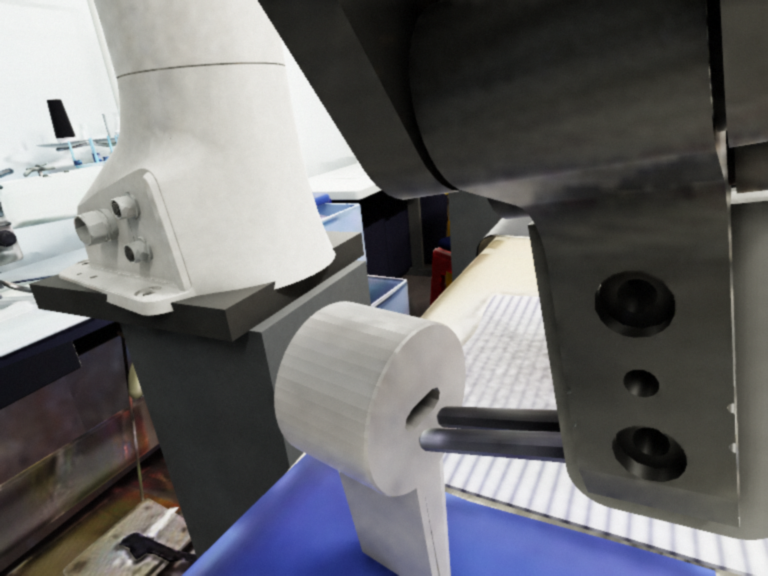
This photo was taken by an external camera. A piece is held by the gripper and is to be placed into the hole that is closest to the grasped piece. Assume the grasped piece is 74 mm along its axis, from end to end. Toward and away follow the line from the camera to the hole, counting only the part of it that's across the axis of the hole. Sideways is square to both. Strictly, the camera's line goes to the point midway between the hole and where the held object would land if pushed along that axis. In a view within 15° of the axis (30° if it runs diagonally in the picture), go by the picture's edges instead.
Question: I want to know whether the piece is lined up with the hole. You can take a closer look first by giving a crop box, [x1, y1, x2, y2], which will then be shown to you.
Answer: [330, 306, 600, 576]
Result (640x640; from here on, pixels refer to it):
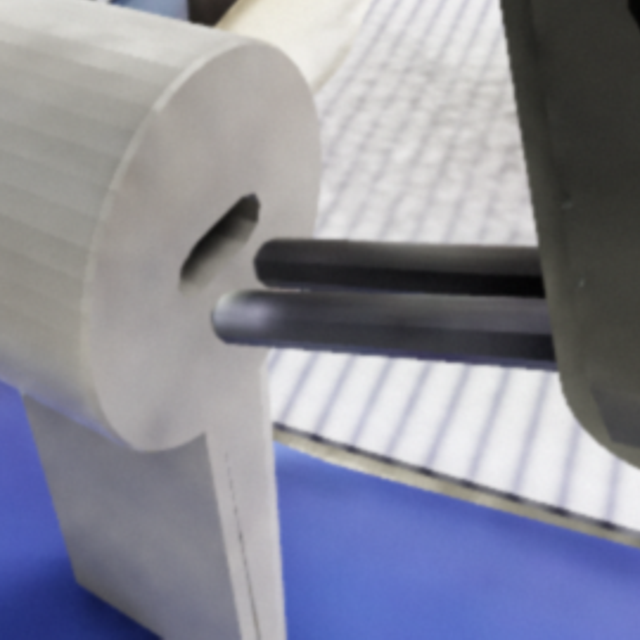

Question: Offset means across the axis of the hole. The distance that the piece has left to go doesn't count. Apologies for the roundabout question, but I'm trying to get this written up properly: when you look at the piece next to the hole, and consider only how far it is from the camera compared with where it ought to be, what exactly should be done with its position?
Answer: Move it farther from the camera

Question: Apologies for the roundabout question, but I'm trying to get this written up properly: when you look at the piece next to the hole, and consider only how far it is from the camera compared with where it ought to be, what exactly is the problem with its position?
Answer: It's too close to the camera

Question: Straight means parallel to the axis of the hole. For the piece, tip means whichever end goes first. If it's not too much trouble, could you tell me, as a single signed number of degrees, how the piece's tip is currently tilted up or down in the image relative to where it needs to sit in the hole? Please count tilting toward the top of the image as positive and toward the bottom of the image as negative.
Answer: -14°

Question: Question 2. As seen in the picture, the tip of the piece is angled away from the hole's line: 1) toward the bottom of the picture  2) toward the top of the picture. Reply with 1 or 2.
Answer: 1

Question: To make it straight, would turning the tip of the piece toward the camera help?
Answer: Yes

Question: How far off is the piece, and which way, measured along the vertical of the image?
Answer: 3 mm toward the bottom

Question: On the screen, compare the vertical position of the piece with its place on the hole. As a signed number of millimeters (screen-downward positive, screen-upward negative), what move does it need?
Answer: -3 mm
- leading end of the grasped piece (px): (238, 287)
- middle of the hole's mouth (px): (221, 244)
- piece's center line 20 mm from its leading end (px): (459, 302)
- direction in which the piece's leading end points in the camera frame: [-0.73, 0.14, 0.67]
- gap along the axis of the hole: 5 mm
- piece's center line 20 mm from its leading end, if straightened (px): (469, 377)
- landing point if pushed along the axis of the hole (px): (193, 269)
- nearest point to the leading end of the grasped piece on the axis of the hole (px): (265, 260)
